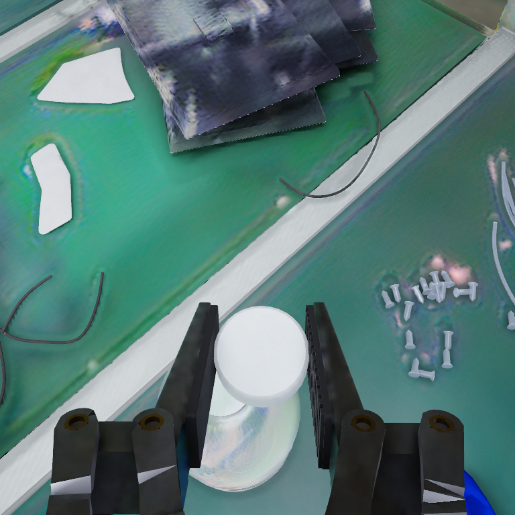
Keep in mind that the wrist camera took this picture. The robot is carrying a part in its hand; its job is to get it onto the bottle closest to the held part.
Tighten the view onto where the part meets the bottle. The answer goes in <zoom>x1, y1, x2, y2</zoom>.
<zoom>130, 240, 380, 490</zoom>
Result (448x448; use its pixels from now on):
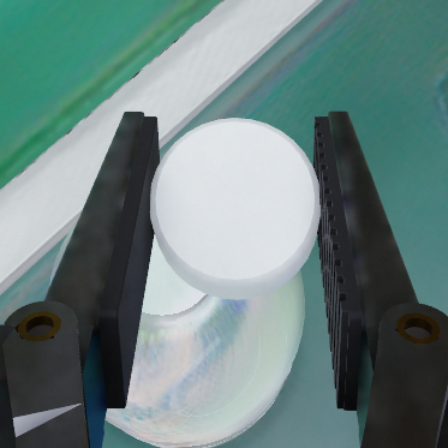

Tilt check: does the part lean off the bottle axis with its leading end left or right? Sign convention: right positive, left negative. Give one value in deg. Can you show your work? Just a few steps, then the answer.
Leading end at (236, 215)
10 mm back along its center line: (235, 205)
If it were straight, that would be at (234, 203)
The difference has a component of 0.9 px right
At about 4.78 px/mm, that's 0.9 / 4.78 = 0.2 mm
Its rear end leans asin(0.2 / 10) = 1° that way, so its leading end points left
So: -1

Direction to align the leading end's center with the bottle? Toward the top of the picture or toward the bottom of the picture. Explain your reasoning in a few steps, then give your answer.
Leading end at (236, 215), bottle at (164, 257)
Gap along the axis ≈ 46.5 mm
Pushed straight on, it lands at (242, 260)
Its miss has a component of 3.6 px toward the bottom of the picture
Scale that way ≈ 3.77 px/mm
Offset = 3.6 / 3.77 = 1.0 mm
So: Up

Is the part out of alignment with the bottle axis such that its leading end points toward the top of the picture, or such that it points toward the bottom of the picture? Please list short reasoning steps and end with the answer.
Leading end at (236, 215)
10 mm back along its center line: (235, 205)
If it were straight, that would be at (234, 203)
The difference has a component of 2.3 px toward the bottom of the picture
At about 4.71 px/mm, that's 2.3 / 4.71 = 0.5 mm
Its rear end leans asin(0.5 / 10) = 3° that way, so its leading end points toward the top of the picture
So: Up

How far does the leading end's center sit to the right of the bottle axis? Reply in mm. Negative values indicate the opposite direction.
21.0

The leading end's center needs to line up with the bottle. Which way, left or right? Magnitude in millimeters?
Left, 21.0 mm
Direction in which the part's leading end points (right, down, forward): [0.02, 0.41, 0.91]
